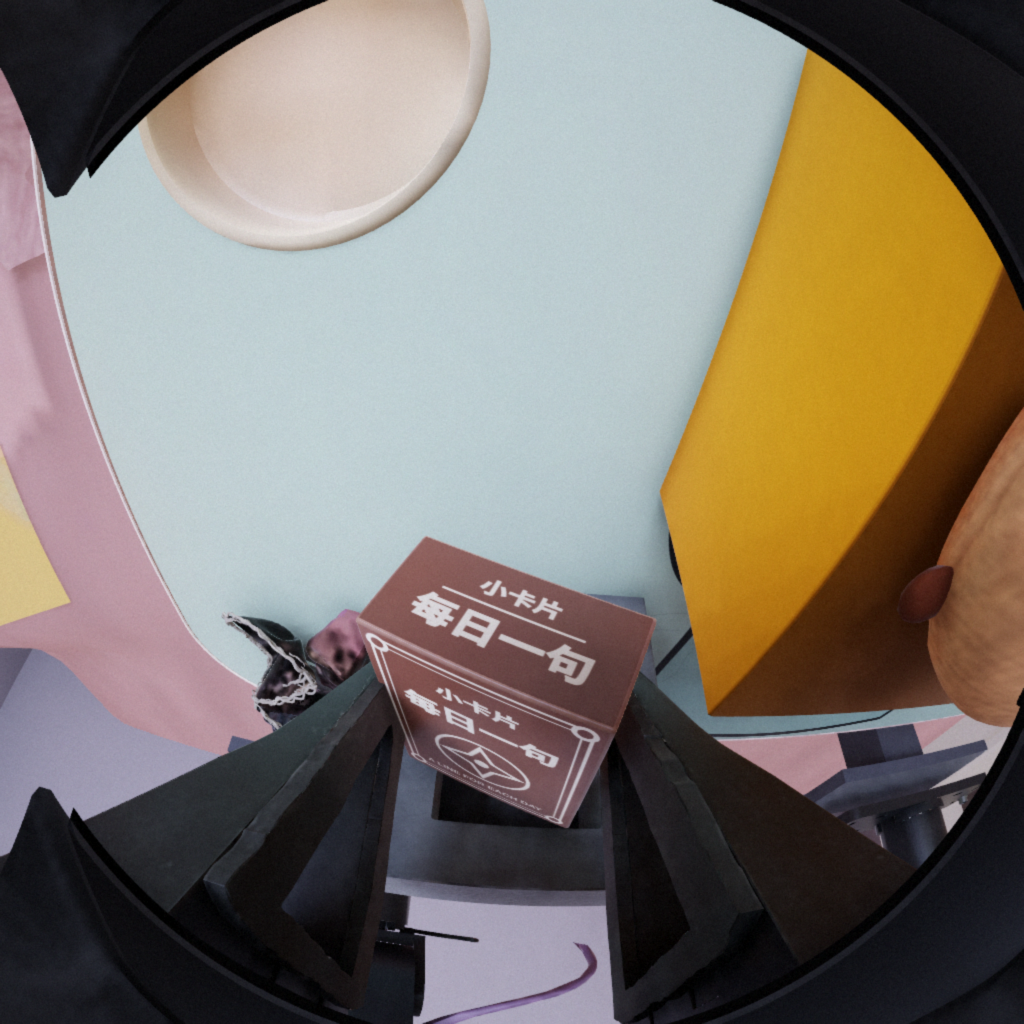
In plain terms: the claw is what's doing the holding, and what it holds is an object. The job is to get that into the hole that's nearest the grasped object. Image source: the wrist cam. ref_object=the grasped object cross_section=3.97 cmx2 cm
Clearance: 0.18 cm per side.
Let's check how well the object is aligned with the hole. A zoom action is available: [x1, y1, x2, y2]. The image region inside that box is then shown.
[340, 560, 690, 910]
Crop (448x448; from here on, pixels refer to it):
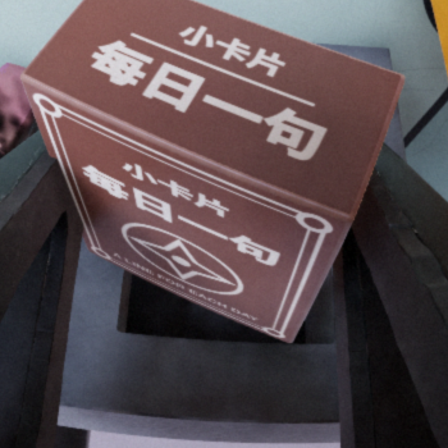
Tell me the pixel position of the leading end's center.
(210, 253)
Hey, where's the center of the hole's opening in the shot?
(228, 287)
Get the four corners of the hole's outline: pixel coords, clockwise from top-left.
(129, 227), (330, 241), (334, 343), (116, 331)
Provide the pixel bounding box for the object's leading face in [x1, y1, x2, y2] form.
[87, 168, 333, 345]
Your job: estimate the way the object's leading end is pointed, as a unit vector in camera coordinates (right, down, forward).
[-0.02, 0.74, 0.67]
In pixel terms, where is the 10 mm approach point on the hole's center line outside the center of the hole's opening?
(234, 271)
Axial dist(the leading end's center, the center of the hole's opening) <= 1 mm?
No
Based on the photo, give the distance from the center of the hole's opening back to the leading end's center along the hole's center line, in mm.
19.3 mm
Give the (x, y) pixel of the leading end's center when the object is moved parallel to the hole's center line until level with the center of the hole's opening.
(203, 286)
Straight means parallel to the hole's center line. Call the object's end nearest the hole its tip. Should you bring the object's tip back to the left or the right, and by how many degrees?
The left, 4°
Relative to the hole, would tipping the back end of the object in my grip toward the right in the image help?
Yes
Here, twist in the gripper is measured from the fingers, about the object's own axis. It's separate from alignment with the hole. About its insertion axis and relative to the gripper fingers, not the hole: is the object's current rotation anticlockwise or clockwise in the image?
clockwise
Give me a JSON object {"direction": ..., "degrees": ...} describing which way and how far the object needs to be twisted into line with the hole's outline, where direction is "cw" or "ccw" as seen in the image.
{"direction": "ccw", "degrees": 23}
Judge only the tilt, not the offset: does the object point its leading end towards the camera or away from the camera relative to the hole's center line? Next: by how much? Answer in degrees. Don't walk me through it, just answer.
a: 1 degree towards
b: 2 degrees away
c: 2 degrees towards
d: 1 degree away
b
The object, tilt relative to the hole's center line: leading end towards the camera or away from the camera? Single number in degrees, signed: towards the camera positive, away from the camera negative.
-2
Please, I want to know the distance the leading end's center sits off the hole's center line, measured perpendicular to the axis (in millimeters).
5.2 mm
